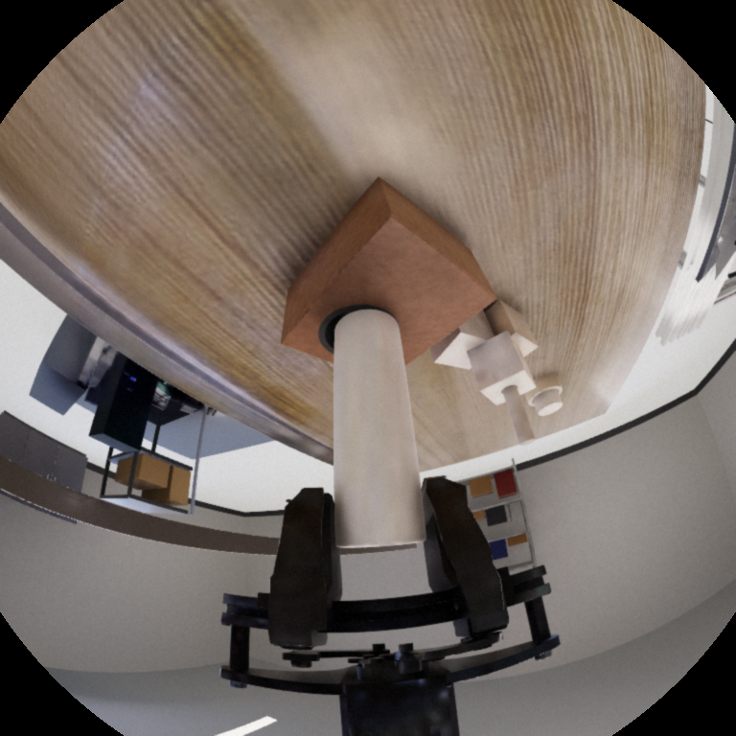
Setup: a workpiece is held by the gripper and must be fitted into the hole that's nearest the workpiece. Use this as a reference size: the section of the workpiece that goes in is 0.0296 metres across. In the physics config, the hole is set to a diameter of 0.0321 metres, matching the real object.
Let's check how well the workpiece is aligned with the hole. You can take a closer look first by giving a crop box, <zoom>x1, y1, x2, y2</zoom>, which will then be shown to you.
<zoom>140, 180, 500, 540</zoom>
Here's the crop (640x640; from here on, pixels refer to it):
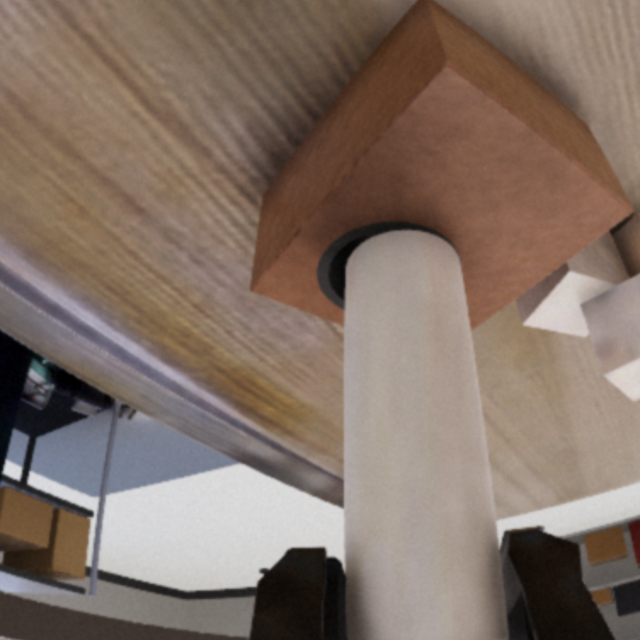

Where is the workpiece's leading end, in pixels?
(403, 270)

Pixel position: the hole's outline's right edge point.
(449, 268)

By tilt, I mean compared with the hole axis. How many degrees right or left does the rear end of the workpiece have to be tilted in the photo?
2° right.

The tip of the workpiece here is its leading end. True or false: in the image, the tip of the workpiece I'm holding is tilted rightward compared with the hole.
True

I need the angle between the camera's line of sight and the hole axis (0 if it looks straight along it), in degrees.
49

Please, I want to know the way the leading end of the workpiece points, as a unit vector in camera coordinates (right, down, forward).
[-0.06, -0.82, 0.57]

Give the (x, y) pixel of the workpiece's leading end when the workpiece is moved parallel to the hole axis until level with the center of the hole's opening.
(402, 265)

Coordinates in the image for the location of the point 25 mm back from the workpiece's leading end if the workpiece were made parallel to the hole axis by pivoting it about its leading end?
(412, 352)

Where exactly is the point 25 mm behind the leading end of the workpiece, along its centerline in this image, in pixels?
(409, 352)

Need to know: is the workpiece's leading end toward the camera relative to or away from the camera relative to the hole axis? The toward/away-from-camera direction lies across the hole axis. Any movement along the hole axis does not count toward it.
Toward

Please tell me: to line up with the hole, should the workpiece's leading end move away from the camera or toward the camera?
Away

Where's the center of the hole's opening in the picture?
(389, 274)

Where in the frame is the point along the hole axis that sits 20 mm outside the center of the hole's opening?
(394, 336)

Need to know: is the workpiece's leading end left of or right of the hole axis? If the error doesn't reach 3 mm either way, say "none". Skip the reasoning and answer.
Right

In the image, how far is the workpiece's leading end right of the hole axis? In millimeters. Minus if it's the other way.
3.7

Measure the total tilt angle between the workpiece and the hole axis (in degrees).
2
